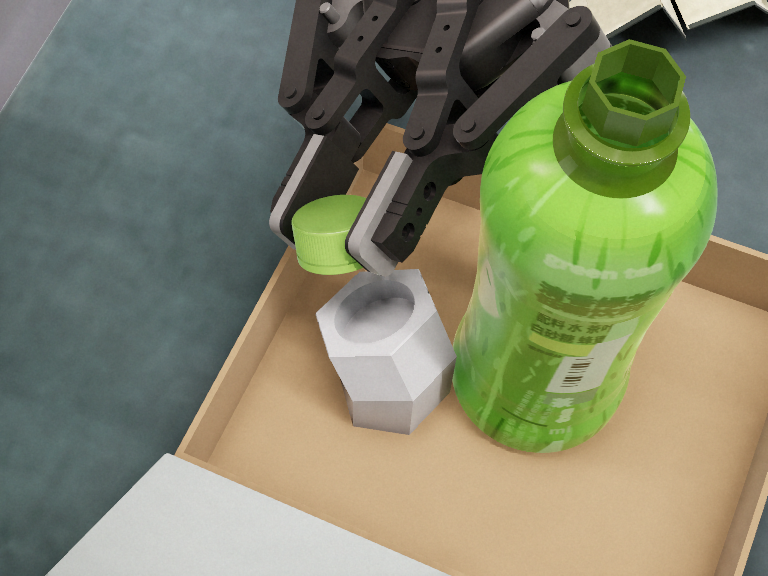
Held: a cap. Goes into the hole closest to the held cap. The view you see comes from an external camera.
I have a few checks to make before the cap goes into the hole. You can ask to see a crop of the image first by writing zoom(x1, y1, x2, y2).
zoom(240, 200, 480, 440)
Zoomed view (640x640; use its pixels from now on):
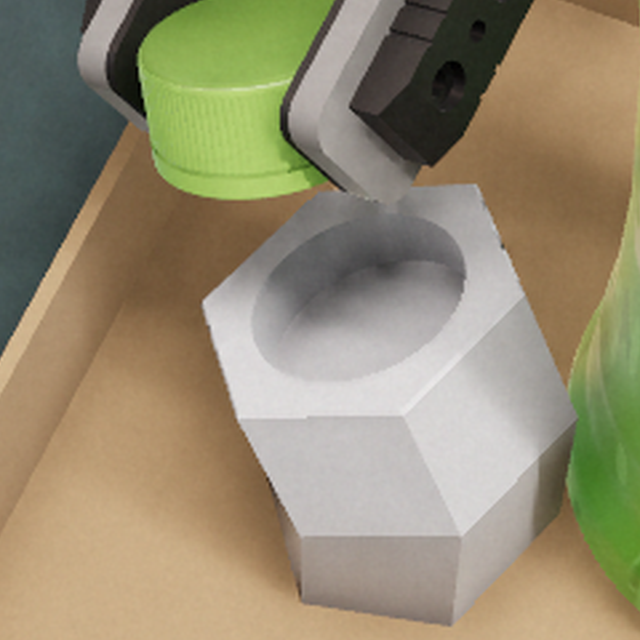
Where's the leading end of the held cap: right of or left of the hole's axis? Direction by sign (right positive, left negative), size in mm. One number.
-1.7
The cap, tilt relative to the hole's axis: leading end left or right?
Left
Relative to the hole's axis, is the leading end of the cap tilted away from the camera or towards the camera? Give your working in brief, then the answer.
If it were straight, the cap would be seen about 51° from end-on
It's seen about 62° from end-on
Its back end leans 62 - 51 = 11° away from the camera, so its leading end points towards the camera
Answer: Towards
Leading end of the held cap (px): [269, 141]
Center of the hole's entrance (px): [357, 296]
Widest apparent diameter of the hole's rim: 226 px
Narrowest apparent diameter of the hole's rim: 151 px
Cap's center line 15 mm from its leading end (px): [250, 39]
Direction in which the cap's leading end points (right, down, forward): [0.14, 0.86, 0.49]
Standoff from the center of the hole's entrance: 32.0 mm
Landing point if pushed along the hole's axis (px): [348, 306]
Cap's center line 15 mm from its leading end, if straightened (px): [228, 59]
